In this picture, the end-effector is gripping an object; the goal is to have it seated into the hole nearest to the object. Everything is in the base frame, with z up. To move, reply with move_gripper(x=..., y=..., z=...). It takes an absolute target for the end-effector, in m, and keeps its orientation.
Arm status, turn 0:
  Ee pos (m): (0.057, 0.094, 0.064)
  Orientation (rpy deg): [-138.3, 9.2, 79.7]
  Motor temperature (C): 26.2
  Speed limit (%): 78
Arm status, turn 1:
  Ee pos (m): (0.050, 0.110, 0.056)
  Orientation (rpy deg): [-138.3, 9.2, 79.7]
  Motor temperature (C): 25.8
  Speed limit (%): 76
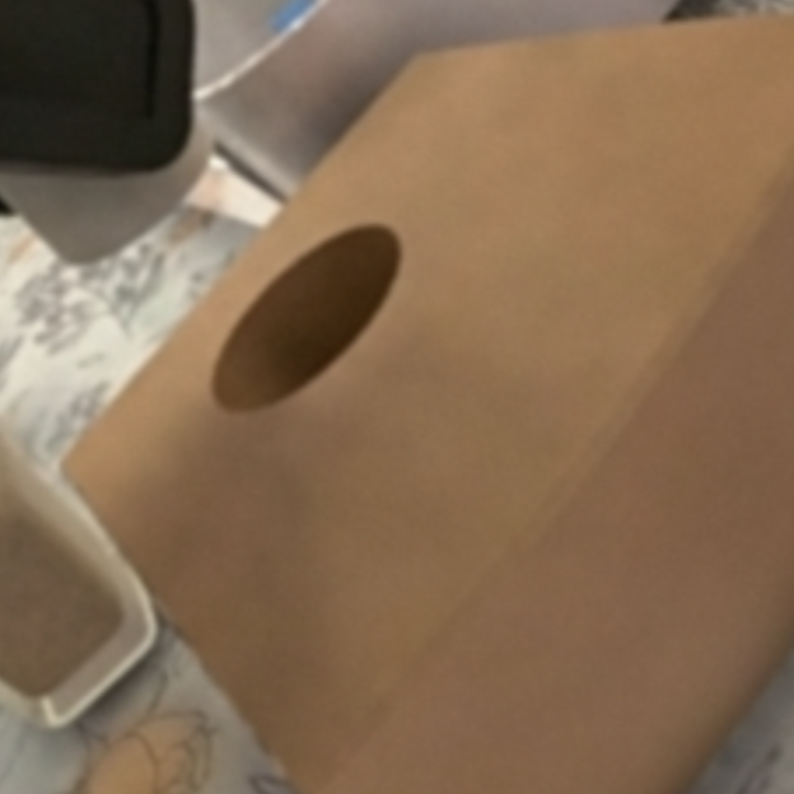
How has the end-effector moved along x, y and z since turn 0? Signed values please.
(-0.007, 0.016, -0.008)
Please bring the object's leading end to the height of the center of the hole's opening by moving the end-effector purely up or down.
move_gripper(x=0.050, y=0.110, z=0.039)
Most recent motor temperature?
25.8 C
